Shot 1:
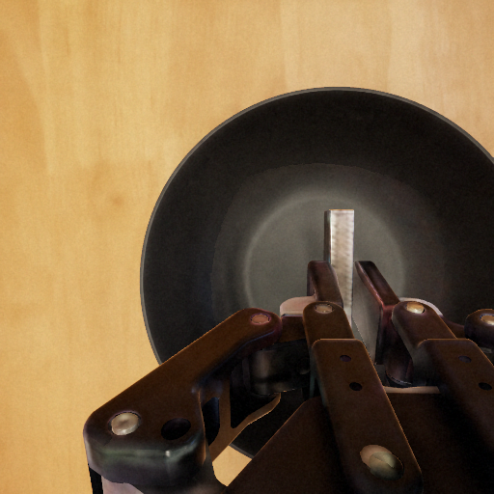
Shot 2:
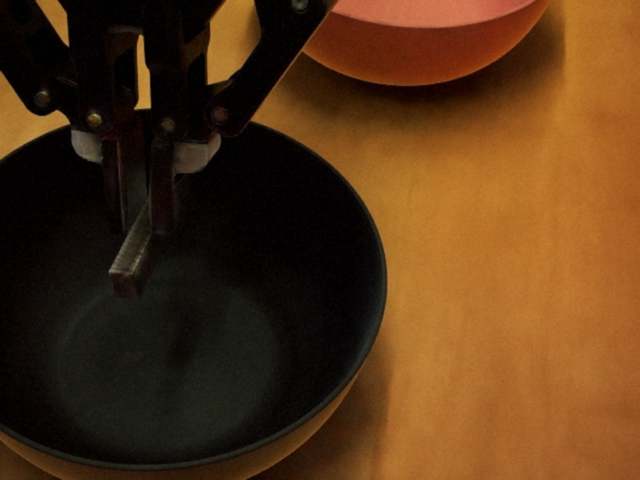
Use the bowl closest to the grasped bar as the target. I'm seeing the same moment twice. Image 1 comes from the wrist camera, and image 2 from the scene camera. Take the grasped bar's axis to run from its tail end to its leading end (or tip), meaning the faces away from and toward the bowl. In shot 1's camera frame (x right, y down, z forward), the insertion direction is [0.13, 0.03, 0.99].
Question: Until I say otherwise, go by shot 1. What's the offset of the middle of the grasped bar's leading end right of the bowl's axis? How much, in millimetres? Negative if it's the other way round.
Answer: 1.3
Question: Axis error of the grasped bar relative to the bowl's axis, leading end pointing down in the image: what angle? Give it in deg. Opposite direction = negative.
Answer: -5
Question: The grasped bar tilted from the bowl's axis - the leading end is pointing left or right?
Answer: Left
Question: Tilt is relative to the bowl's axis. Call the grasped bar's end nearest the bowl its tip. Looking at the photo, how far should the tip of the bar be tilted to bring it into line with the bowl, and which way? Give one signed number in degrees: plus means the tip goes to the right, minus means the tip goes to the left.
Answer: 7°
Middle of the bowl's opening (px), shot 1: [329, 280]
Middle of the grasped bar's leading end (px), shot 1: [334, 281]
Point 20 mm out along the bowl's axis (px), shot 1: [332, 282]
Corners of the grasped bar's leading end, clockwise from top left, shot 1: [323, 210], [346, 210], [344, 351], [322, 351]
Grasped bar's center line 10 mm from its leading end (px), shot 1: [339, 285]
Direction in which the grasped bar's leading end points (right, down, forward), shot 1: [0.00, -0.05, 1.00]
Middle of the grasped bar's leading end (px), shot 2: [153, 242]
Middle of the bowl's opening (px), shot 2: [159, 265]
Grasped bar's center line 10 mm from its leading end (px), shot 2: [149, 222]
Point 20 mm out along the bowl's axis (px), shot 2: [156, 230]
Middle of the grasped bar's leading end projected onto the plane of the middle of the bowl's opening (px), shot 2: [156, 264]
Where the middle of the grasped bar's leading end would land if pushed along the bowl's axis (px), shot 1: [332, 280]
